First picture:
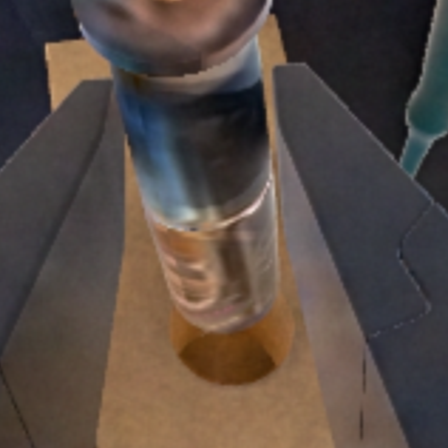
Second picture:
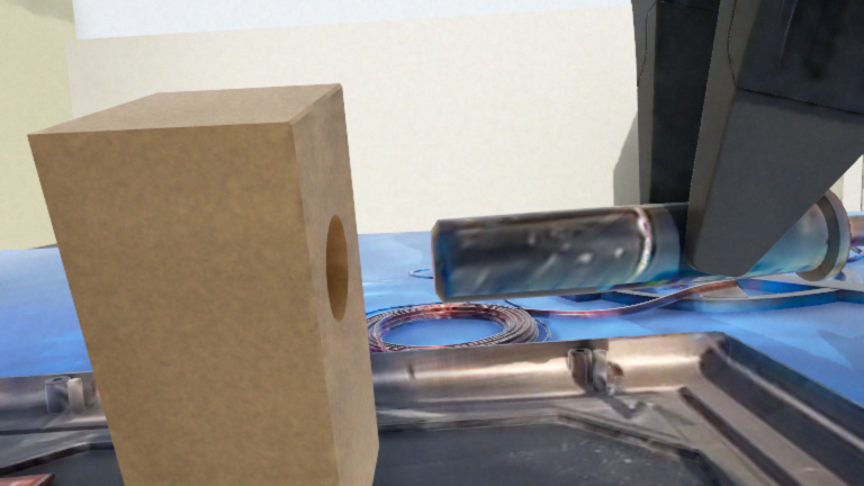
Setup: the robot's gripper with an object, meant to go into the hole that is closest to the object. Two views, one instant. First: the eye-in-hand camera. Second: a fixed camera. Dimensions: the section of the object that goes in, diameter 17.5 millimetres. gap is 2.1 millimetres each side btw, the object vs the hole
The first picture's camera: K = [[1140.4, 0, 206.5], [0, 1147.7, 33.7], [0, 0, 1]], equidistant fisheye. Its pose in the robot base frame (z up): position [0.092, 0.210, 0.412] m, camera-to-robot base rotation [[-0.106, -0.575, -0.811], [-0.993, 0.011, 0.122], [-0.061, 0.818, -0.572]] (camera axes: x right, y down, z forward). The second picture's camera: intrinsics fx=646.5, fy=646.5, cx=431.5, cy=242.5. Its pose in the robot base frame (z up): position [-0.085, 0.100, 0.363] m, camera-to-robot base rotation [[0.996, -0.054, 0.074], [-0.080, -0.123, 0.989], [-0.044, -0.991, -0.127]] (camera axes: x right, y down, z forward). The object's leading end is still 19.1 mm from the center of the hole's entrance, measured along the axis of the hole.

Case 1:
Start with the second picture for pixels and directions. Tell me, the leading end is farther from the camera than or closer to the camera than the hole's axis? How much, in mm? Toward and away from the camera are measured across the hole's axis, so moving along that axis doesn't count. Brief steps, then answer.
The second picture: leading end at (433, 262), hole at (338, 268)
The first picture: leading end at (225, 285), hole at (231, 326)
Let g be the gap along the axis, d the offset away from the second picture's camera, and s the offset downward in the second picture
s ≈ -0.6 mm
In the second picture it looks 19.1 mm out along the axis: 0.98 g + 0.2 d = 19.1
In the first picture it looks -1.9 mm across the axis (right is positive): -1.0 d + 0.09 s = -1.9
Solving: g = 19.1 mm, d = 1.8 mm
Answer: Farther, 1.8 mm

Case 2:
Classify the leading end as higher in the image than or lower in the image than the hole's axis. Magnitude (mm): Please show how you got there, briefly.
Leading end at (433, 262), hole at (338, 268)
Gap along the axis ≈ 19.1 mm
Pushed straight in, it lands at (339, 265)
Its miss has a component of 2.8 px up in the image
Scale that way ≈ 4.94 px/mm
Offset = 2.8 / 4.94 = 0.6 mm
Answer: Higher, 0.6 mm

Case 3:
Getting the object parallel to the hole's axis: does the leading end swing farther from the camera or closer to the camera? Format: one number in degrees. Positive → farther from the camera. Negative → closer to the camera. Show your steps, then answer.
If it were straight, the object would be seen about 87° from end-on
It's seen about 93° from end-on
Its back end leans 93 - 87 = 6° farther from the camera, so its leading end points closer to the camera
Answer: 6
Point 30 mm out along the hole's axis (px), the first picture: (240, 256)
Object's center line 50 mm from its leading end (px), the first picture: (197, 131)
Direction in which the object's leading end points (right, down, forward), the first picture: [0.08, 0.56, 0.83]
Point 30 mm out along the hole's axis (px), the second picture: (487, 262)
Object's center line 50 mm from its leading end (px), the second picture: (675, 244)
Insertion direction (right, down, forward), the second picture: [-1.00, 0.04, 0.06]
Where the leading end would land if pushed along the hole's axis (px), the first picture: (220, 326)

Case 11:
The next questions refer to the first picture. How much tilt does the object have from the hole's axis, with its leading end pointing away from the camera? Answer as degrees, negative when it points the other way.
2

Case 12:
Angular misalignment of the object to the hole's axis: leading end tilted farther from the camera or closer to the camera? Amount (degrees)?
Farther, 2°
